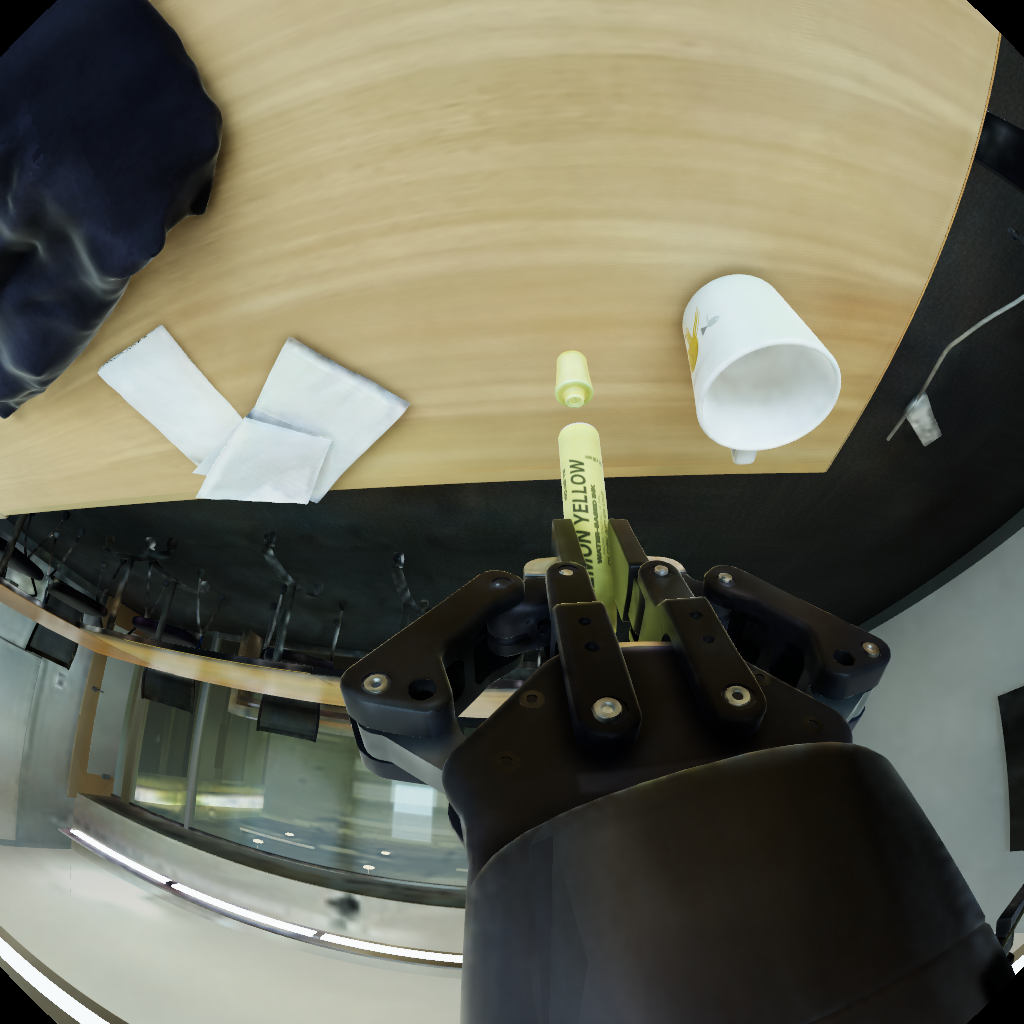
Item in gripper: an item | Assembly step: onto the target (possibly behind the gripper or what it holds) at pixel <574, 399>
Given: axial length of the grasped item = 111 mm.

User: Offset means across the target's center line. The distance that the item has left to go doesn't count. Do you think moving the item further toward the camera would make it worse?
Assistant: No

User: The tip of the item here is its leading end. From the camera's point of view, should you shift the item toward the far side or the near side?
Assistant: The near side
